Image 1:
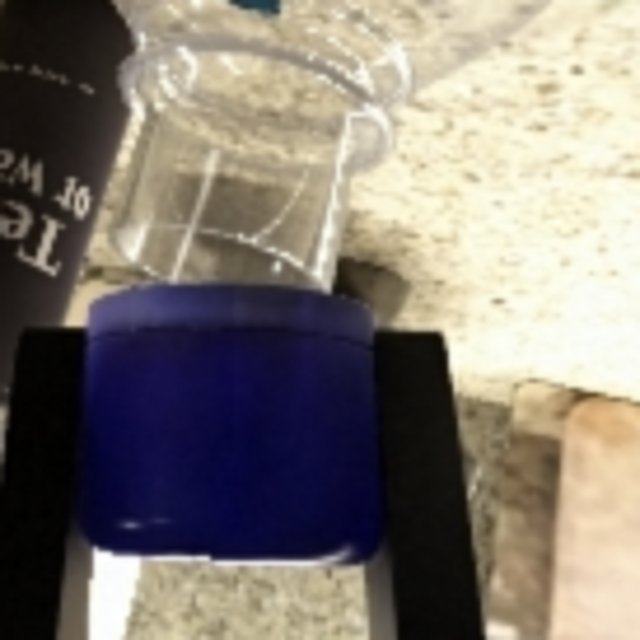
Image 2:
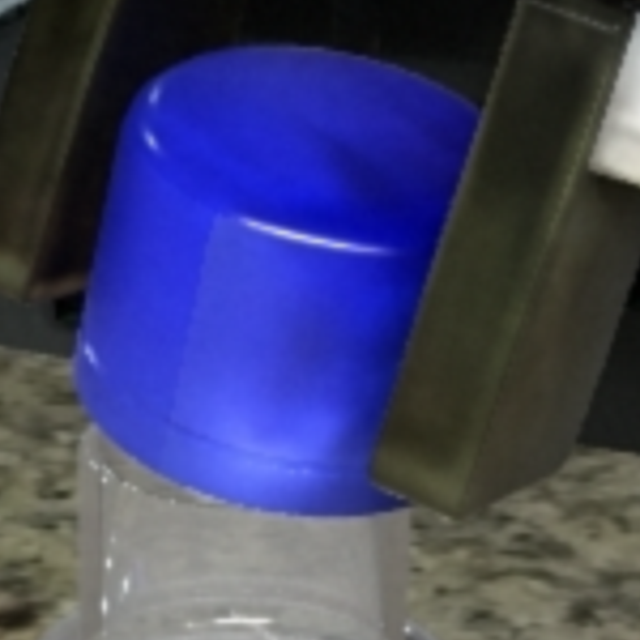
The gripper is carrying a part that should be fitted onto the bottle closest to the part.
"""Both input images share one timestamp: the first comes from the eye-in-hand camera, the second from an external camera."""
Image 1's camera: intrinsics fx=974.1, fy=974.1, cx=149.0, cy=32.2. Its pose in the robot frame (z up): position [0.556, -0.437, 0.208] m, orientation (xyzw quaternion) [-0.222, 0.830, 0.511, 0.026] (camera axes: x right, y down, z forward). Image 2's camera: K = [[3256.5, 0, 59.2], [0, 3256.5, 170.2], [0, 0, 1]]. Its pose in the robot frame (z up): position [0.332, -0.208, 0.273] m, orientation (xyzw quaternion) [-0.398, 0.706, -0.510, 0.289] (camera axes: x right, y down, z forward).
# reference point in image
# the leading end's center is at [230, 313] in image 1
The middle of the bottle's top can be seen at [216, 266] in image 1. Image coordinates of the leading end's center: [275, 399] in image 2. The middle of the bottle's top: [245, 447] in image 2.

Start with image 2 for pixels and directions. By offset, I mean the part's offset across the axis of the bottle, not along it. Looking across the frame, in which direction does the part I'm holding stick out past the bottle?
To the right.
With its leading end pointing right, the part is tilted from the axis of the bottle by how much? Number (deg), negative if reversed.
-9
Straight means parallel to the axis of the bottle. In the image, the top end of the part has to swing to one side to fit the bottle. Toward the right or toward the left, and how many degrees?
Toward the left, 9°
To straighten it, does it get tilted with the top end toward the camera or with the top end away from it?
Top away
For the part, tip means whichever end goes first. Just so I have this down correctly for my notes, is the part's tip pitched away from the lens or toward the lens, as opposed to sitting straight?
Away
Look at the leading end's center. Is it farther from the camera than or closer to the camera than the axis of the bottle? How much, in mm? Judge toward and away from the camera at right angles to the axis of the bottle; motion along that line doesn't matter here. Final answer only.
1.5 mm closer
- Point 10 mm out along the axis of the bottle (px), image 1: [194, 356]
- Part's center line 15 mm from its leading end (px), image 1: [230, 465]
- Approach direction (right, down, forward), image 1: [0.27, -0.84, 0.48]
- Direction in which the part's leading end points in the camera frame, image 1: [0.04, -0.89, 0.45]
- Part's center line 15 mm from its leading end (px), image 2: [313, 227]
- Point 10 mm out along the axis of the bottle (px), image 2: [247, 324]
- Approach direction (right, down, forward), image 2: [0.00, 0.95, 0.31]
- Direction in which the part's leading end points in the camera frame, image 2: [-0.15, 0.87, 0.48]
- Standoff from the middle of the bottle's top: 4.6 mm
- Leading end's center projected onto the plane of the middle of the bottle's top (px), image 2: [274, 456]
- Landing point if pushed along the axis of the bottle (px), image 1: [240, 273]
